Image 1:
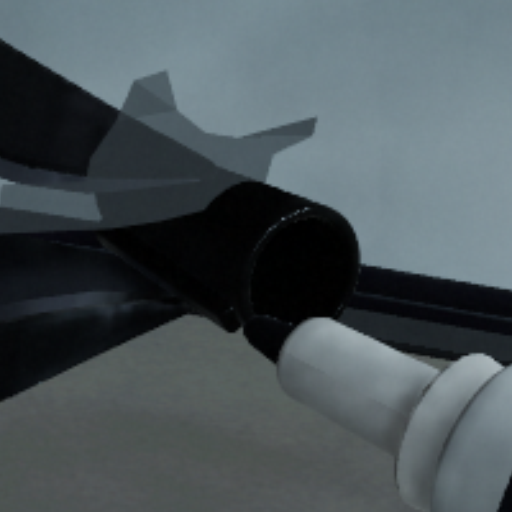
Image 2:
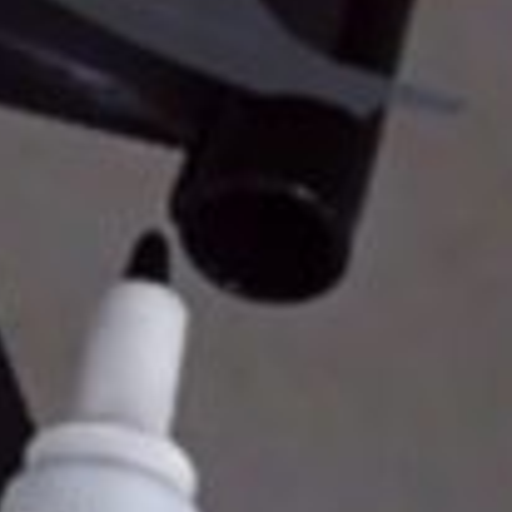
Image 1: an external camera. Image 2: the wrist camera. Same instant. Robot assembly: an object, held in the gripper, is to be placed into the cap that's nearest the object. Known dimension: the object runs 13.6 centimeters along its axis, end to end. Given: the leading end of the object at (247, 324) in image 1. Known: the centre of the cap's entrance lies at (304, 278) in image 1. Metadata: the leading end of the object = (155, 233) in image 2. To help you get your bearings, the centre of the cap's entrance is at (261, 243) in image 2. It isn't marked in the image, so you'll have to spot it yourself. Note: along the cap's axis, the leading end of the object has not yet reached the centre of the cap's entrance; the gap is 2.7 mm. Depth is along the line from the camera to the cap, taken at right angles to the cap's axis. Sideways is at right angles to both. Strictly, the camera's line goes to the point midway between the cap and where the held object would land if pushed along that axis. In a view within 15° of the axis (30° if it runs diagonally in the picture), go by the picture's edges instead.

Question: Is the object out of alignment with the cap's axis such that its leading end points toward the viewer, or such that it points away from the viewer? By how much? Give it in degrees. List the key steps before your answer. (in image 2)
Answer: Leading end at (155, 233)
20 mm back along its center line: (116, 438)
If it were straight, that would be at (83, 417)
The difference has a component of 11.2 px away from the viewer
At about 8.24 px/mm, that's 11.2 / 8.24 = 1.4 mm
Its tail end leans asin(1.4 / 20) = 4° that way, so its leading end points toward the viewer
Answer: Toward, 4 deg

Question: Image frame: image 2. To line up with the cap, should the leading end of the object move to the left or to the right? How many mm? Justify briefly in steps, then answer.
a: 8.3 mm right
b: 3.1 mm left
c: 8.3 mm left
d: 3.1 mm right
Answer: Leading end at (155, 233), cap at (261, 243)
Gap along the axis ≈ 2.7 mm
Pushed straight in, it lands at (164, 211)
Its miss has a component of 103.0 px to the left
Scale that way ≈ 12.41 px/mm
Offset = 103.0 / 12.41 = 8.3 mm
Answer: a

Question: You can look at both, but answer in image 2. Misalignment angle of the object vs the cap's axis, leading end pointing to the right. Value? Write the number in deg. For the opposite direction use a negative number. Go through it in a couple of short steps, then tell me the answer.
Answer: Leading end at (155, 233)
20 mm back along its center line: (116, 438)
If it were straight, that would be at (83, 417)
The difference has a component of 38.2 px to the right
At about 13.43 px/mm, that's 38.2 / 13.43 = 2.8 mm
Its tail end leans asin(2.8 / 20) = 8° that way, so its leading end points to the left
Answer: -8
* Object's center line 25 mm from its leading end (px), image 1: (473, 443)
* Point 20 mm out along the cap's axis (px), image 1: (449, 358)
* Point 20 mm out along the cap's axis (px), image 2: (198, 426)
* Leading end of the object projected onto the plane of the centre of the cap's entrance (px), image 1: (231, 313)
